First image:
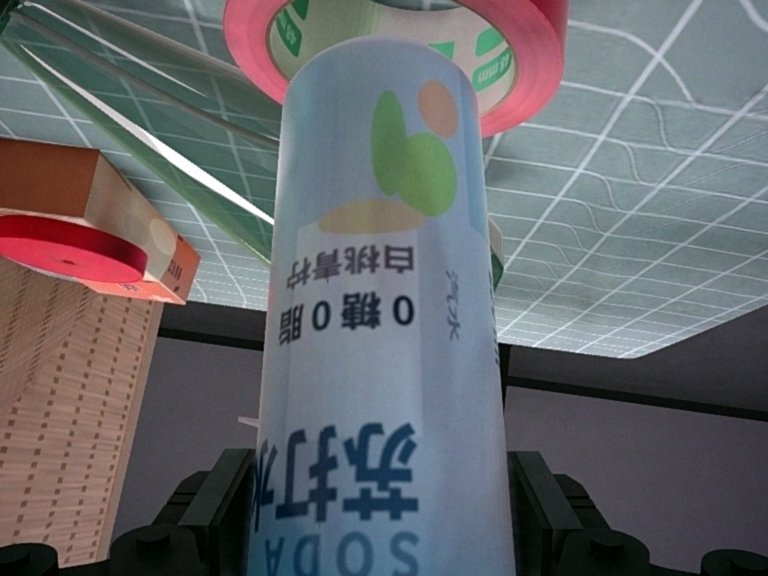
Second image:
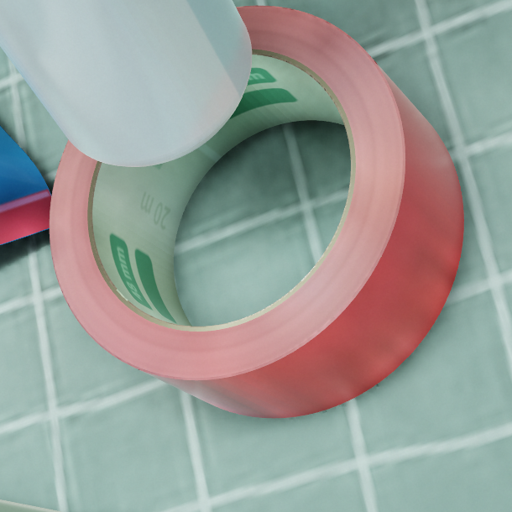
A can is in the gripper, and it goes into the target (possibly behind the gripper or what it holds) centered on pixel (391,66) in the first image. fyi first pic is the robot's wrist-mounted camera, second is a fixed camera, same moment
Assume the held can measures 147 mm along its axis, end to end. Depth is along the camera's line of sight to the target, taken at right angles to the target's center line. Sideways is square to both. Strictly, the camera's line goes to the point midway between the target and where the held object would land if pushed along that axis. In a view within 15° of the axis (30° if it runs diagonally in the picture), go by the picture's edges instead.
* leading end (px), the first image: (380, 93)
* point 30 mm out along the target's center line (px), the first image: (376, 157)
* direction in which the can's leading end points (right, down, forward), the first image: [0.00, -0.90, 0.44]
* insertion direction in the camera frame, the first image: [0.14, -0.96, 0.25]
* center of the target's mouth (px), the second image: (215, 187)
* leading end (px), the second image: (164, 96)
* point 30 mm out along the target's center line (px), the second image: (159, 145)
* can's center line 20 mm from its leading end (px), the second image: (133, 46)
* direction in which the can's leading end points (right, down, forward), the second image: [0.40, 0.48, 0.78]
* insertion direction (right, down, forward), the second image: [0.50, 0.26, 0.83]
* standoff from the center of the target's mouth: 20 mm
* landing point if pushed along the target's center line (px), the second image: (200, 125)
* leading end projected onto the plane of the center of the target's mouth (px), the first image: (391, 29)

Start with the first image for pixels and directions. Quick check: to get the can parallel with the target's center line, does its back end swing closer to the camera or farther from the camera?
farther

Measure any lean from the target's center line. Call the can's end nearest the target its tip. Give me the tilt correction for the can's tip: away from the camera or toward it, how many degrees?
Toward the camera, 12°

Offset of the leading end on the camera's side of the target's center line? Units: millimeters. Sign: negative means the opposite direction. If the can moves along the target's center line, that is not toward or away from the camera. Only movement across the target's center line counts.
19

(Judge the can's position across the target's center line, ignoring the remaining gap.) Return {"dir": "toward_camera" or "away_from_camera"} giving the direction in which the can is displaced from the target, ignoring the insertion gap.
{"dir": "toward_camera"}

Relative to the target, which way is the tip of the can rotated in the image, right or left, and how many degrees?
Left, 7 degrees

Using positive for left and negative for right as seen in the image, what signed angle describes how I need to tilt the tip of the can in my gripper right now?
-7°
